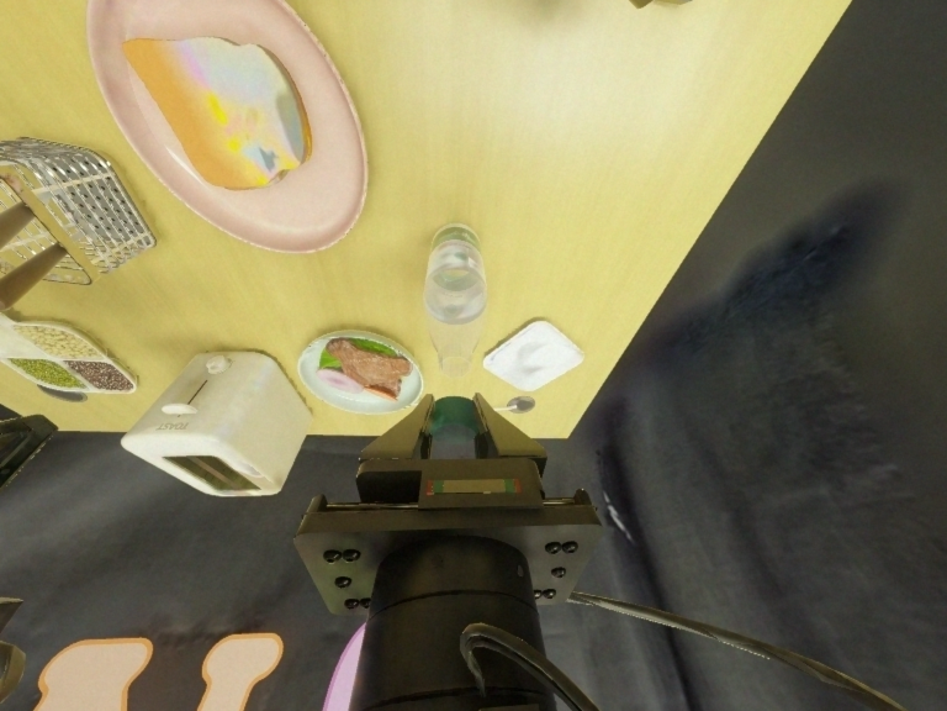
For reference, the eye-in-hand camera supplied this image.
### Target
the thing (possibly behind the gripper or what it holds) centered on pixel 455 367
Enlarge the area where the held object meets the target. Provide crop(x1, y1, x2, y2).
crop(380, 330, 510, 460)
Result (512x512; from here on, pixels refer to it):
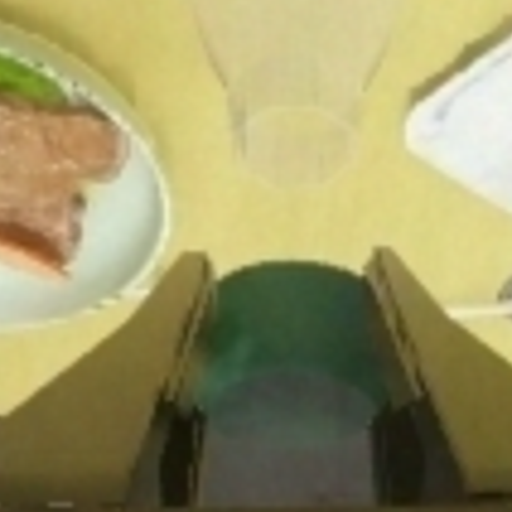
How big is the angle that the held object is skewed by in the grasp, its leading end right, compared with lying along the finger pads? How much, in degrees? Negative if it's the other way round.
0.9
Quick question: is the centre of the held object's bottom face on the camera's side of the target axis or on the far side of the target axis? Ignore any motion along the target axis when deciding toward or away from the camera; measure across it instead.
Far side
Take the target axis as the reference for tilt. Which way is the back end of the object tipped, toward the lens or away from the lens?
Away from the lens
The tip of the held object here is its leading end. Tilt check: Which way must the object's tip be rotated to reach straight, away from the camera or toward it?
The tip must be rotated 4.0° away from the camera.
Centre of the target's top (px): x=295, y=149
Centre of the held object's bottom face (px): x=293, y=310
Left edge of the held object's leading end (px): x=198, y=309
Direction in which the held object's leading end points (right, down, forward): [-0.02, -0.75, 0.66]
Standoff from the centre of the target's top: 32.5 mm
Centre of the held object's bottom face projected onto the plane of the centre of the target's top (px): x=294, y=169
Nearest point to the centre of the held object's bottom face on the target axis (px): x=294, y=292
